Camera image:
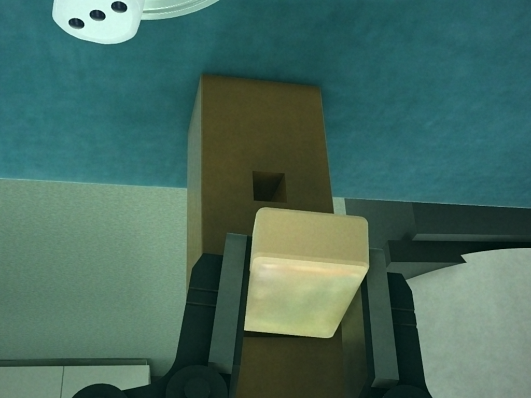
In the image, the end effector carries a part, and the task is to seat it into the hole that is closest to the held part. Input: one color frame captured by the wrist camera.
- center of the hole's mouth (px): x=277, y=311
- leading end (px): x=285, y=313
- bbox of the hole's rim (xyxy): [231, 284, 323, 338]
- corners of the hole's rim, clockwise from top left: x=231, y=284, x=318, y=288, x=323, y=338, x=232, y=336
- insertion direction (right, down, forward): [-0.23, 0.47, 0.85]
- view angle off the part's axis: 26°
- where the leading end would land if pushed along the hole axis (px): x=269, y=333
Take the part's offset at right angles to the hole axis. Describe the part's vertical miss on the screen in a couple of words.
Too far down
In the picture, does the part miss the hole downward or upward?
It misses downward in the picture.
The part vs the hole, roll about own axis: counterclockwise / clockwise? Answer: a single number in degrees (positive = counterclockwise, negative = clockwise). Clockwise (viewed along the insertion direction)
-8
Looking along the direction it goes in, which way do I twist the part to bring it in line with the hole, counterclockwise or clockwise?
Twist it 8° counterclockwise.
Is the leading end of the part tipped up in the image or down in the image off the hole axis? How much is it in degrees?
down, 6°
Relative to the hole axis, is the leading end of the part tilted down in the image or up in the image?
down
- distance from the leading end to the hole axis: 7.7 mm
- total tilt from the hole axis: 9°
